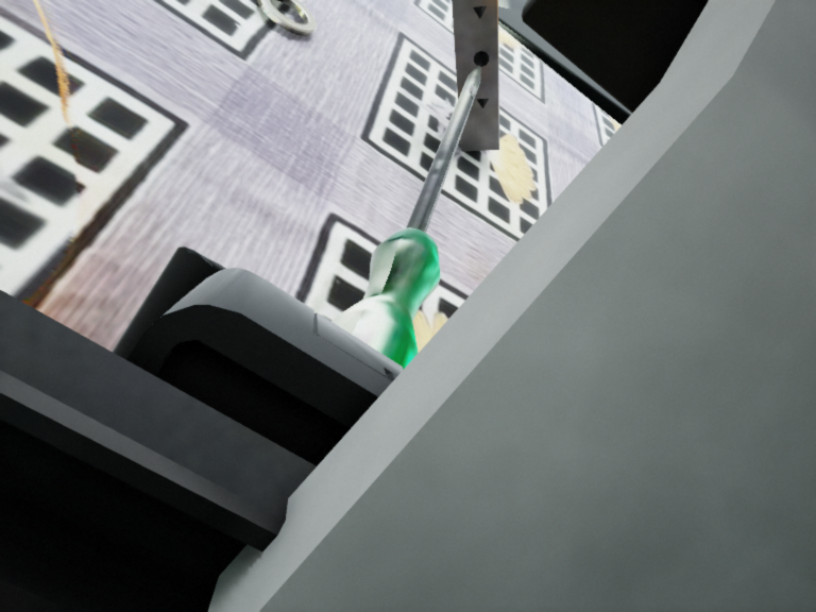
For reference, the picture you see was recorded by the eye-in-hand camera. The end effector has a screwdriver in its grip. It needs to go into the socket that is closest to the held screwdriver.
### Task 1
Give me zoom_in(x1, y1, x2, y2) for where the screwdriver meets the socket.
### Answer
zoom_in(440, 10, 550, 120)
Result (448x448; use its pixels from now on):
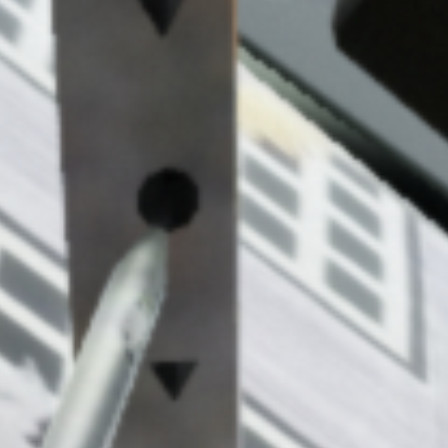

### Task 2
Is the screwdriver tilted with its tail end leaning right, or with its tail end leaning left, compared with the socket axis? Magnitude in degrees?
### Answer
left, 7°

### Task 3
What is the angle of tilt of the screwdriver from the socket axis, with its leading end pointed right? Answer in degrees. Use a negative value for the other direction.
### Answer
7

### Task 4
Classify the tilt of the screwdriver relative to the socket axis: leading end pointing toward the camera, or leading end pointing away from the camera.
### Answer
away
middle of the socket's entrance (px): (168, 200)
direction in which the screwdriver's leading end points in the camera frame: [0.24, -0.65, 0.72]
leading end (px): (156, 237)
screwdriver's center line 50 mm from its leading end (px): (80, 412)
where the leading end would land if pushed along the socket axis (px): (157, 223)

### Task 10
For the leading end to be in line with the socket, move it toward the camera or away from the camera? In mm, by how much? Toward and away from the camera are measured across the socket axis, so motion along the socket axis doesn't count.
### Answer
toward, 2.7 mm
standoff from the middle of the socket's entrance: 4.3 mm
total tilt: 7°
